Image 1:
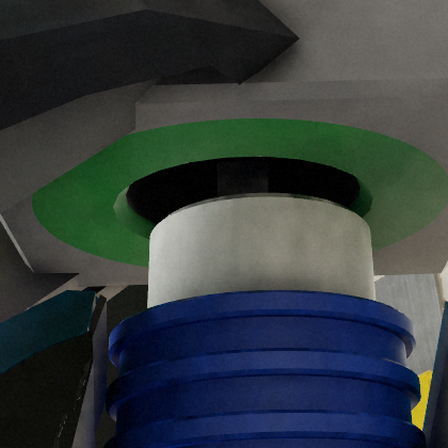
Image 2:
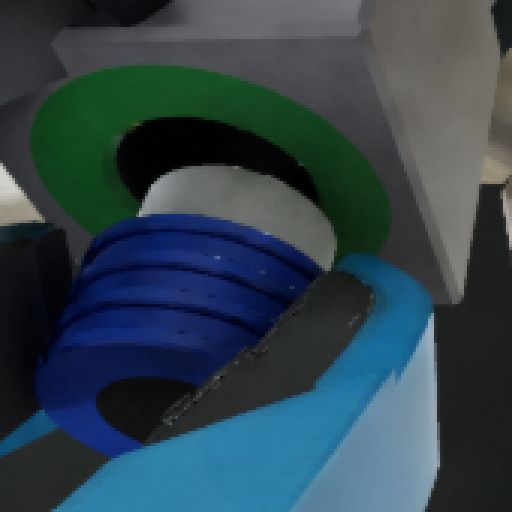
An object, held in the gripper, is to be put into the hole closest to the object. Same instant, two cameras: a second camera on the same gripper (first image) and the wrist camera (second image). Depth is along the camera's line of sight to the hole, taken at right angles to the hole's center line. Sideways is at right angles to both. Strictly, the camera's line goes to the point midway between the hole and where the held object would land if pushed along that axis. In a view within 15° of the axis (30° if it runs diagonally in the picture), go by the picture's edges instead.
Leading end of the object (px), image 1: (260, 232)
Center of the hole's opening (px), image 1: (242, 207)
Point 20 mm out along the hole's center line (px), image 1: (248, 351)
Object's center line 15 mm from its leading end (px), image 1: (262, 335)
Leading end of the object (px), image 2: (243, 223)
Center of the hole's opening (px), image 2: (215, 191)
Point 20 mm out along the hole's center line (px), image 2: (185, 287)
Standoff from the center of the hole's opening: 1.3 mm
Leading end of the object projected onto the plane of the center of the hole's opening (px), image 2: (245, 218)
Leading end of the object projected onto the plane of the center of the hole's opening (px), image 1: (260, 224)

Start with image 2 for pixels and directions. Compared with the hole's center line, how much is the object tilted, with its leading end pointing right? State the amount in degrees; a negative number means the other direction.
1.7

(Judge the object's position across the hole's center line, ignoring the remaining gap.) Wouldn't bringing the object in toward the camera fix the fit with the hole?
Yes

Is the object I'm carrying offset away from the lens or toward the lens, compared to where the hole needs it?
It's offset away from the lens.

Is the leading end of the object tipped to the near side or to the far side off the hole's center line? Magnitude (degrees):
0.2 degrees to the far side

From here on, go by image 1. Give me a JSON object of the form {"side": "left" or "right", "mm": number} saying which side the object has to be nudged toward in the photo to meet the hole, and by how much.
{"side": "left", "mm": 2.4}

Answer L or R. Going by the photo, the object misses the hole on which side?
R
